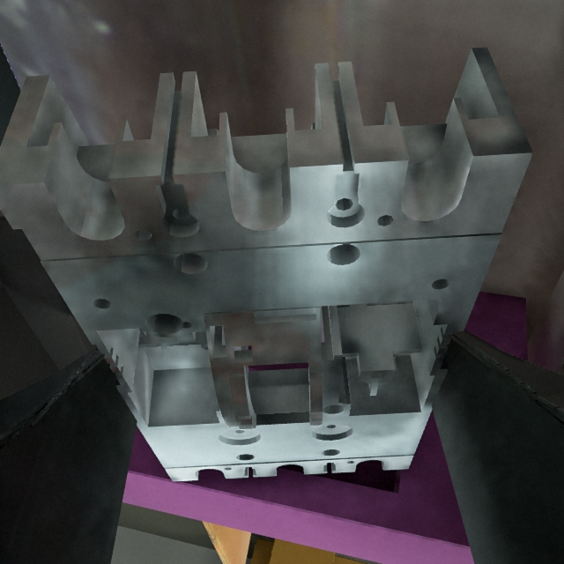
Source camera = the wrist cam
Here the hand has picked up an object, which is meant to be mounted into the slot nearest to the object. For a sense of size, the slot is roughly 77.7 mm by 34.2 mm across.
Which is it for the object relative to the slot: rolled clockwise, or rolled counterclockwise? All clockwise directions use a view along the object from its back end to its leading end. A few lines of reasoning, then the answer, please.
Across its leading end, its midline runs from (176, 434) to (400, 422)
Matched to the slot, that would run from (182, 406) to (401, 452)
So it's rolled about 16° counterclockwise
Answer: counterclockwise

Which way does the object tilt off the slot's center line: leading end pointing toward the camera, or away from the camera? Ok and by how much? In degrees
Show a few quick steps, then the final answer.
If it were straight, the object would be seen about 25° from end-on
It's seen about 22° from end-on
Its back end leans 25 - 22 = 3° toward the camera, so its leading end points away from the camera
Answer: away, 3 deg

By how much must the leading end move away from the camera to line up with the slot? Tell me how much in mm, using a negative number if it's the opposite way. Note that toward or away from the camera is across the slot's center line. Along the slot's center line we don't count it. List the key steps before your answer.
Leading end at (288, 428), slot at (289, 419)
Gap along the axis ≈ 2.8 mm
Pushed straight in, it lands at (288, 432)
Its miss has a component of 12.4 px toward the camera
Scale that way ≈ 2.73 px/mm
Offset = 12.4 / 2.73 = 4.5 mm
Answer: 4.5

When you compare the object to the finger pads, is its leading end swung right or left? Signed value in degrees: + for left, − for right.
-1
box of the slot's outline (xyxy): [165, 358, 409, 493]
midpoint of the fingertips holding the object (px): (278, 315)
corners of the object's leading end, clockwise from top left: (179, 392), (393, 380), (408, 468), (172, 481)
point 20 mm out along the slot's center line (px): (286, 391)
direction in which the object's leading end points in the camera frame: [0.05, 0.59, 0.81]
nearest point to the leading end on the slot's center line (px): (288, 416)
